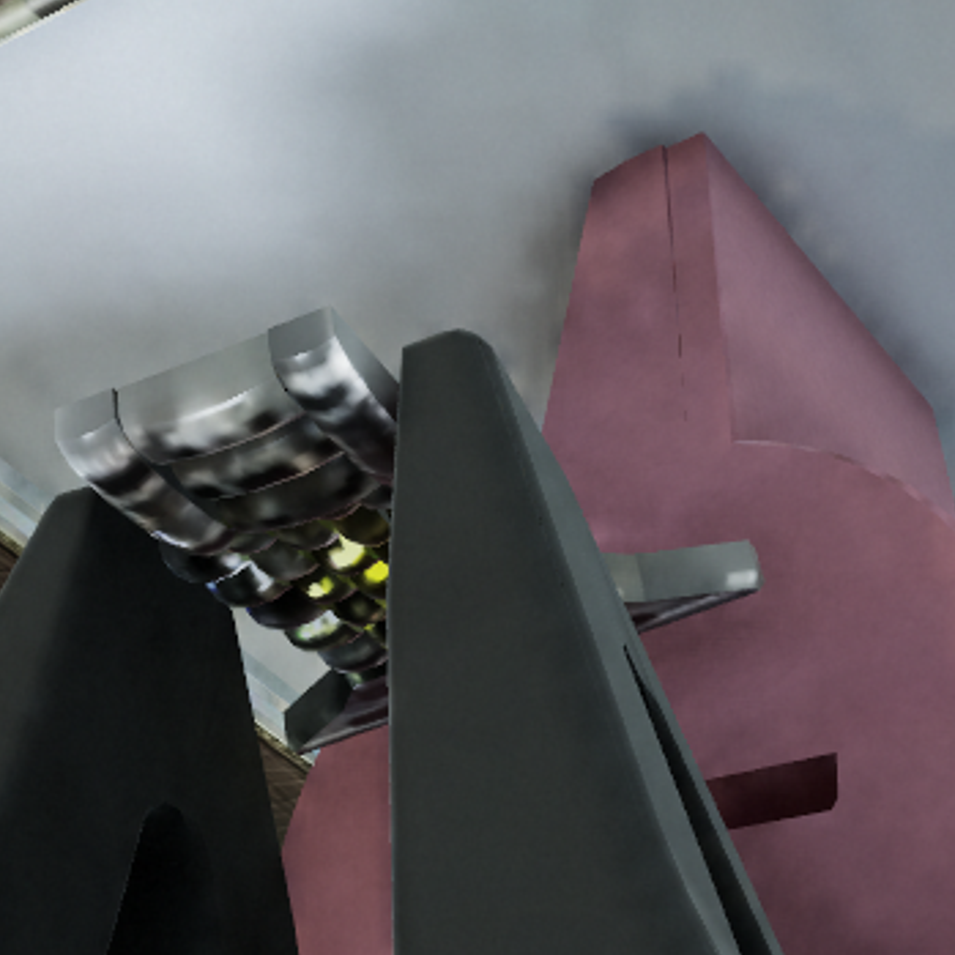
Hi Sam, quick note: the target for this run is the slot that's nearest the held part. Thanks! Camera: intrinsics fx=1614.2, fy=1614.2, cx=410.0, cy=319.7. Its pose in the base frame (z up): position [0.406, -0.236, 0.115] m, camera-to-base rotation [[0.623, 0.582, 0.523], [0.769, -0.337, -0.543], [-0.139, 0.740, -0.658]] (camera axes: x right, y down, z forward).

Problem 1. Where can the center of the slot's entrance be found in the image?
[599, 828]
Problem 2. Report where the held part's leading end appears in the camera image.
[516, 658]
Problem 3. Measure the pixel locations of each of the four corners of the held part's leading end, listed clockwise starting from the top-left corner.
[296, 716], [754, 547], [768, 591], [301, 758]
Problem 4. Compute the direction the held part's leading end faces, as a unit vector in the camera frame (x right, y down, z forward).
[0.48, 0.44, 0.76]
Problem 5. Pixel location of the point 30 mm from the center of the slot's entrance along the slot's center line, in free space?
[282, 592]
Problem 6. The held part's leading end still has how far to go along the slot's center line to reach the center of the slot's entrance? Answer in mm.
11.5 mm
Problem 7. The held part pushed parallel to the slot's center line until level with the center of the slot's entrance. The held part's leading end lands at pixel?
[621, 742]
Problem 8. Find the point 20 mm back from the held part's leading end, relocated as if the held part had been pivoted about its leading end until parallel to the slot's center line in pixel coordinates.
[300, 484]
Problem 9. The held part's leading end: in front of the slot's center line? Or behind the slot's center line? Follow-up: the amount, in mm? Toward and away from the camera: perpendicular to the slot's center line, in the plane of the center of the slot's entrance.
Behind, 2.7 mm
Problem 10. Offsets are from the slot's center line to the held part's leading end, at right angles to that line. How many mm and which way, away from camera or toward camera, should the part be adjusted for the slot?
2.7 mm toward the camera.
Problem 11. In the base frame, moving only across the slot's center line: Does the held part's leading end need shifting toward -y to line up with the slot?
Yes
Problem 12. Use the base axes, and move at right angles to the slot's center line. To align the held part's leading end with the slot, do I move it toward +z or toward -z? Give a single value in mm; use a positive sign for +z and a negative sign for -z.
5.6
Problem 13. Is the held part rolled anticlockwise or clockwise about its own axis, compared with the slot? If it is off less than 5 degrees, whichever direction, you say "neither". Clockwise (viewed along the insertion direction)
Anticlockwise
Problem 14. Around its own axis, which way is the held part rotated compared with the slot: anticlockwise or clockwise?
Anticlockwise
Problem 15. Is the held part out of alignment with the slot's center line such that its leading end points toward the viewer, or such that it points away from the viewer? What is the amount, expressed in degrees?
Away, 17 degrees
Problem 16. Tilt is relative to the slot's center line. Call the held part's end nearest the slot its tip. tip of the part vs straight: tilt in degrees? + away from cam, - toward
+17°
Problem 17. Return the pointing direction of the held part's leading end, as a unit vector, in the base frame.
[0.95, -0.19, -0.24]
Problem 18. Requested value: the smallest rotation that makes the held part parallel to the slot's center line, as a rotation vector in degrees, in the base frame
[0, -14, 11]
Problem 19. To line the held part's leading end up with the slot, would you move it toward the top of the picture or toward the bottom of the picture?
Down
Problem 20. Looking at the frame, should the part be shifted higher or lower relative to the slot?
Lower
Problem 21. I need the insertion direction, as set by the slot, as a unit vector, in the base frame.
[1.00, 0.00, 0.00]
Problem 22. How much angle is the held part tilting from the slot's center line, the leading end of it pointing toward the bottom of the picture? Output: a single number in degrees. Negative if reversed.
-3
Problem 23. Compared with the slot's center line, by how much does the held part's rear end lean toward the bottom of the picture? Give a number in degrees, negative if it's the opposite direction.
3
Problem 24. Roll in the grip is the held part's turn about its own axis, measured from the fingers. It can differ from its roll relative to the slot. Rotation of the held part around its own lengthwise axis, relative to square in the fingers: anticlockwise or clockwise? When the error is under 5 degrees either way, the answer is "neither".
neither
